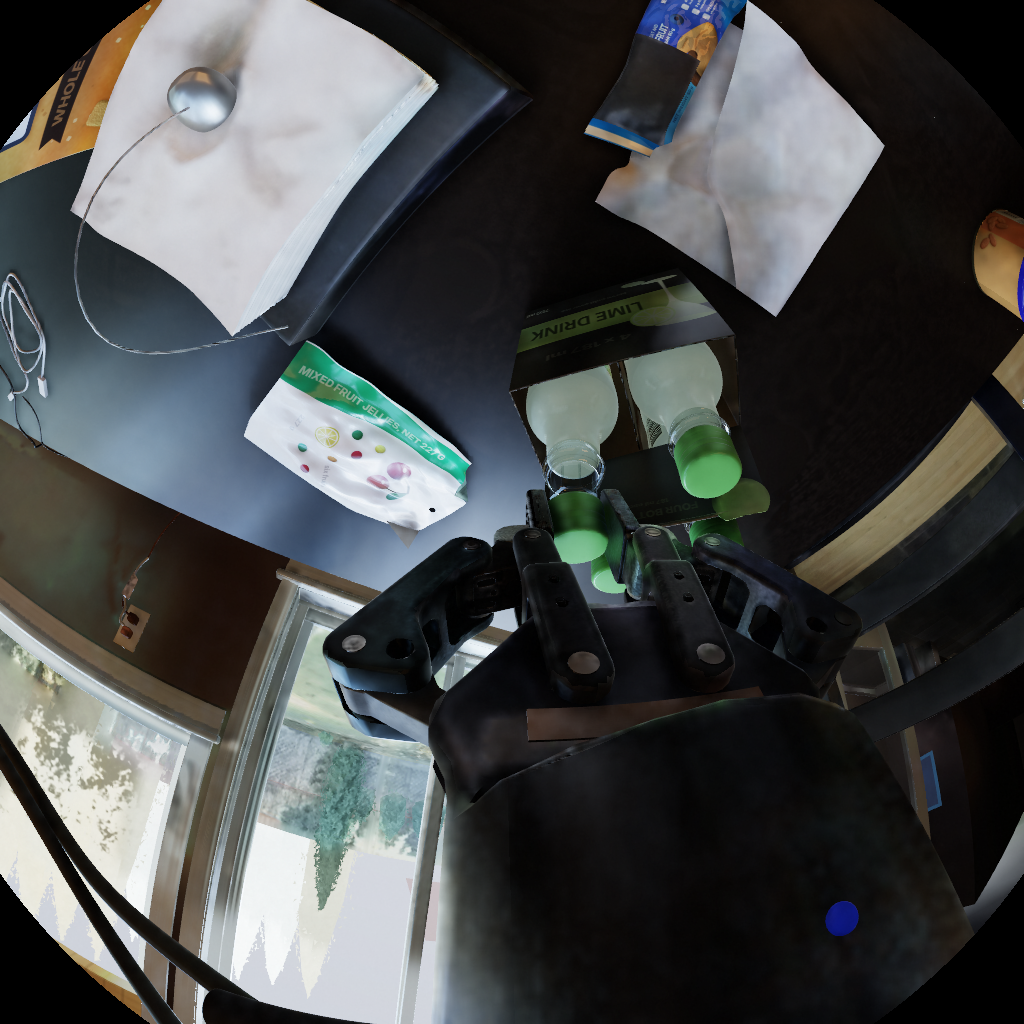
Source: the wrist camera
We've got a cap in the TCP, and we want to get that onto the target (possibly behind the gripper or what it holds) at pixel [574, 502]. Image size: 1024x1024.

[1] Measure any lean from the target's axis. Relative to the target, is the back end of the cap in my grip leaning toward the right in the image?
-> Yes

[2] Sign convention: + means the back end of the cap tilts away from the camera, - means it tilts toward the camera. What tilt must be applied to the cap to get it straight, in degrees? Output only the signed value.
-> -5

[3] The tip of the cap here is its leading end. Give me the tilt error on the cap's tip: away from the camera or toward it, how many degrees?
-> Toward the camera, 5°

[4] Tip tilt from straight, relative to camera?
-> 5° toward the camera.
